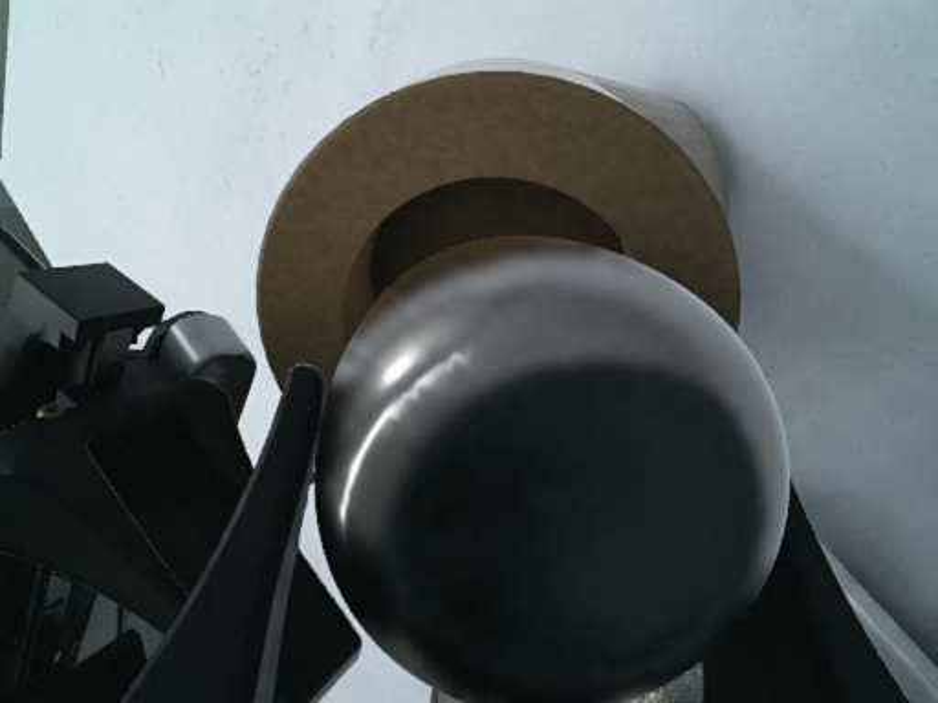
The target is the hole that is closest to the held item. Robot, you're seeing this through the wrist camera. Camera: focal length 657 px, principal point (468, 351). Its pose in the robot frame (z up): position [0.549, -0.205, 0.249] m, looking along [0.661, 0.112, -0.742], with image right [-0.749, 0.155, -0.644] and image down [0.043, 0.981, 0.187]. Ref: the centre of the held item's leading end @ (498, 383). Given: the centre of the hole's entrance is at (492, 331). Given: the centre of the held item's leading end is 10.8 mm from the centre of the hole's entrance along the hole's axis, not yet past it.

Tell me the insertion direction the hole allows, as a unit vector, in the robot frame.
[0.52, -0.33, -0.79]
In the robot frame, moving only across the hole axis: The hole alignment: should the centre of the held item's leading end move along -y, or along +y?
-y
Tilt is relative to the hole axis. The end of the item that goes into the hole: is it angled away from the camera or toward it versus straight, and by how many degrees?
Away from the camera, 13°
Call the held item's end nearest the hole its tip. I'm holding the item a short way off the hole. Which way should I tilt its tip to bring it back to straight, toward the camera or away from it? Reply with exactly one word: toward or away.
toward
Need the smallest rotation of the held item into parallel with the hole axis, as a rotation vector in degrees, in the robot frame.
[-7, 11, -9]
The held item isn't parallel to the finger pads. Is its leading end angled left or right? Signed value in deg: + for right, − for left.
1
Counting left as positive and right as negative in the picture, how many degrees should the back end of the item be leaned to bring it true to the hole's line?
9°
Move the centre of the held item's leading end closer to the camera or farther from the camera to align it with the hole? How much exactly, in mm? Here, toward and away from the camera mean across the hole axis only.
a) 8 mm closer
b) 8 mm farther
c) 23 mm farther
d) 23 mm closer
a
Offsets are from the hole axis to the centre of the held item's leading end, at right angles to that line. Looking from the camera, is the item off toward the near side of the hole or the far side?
Far side
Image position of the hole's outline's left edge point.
(341, 322)
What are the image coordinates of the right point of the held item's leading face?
(640, 385)
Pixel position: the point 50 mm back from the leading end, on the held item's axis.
(542, 469)
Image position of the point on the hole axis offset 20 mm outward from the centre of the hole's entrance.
(489, 369)
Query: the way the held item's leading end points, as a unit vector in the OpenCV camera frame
[-0.10, -0.24, 0.97]
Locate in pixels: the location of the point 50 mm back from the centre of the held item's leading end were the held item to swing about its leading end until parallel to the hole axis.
(492, 526)
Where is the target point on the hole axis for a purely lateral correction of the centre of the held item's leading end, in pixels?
(491, 350)
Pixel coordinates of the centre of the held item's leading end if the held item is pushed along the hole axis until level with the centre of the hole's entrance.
(499, 362)
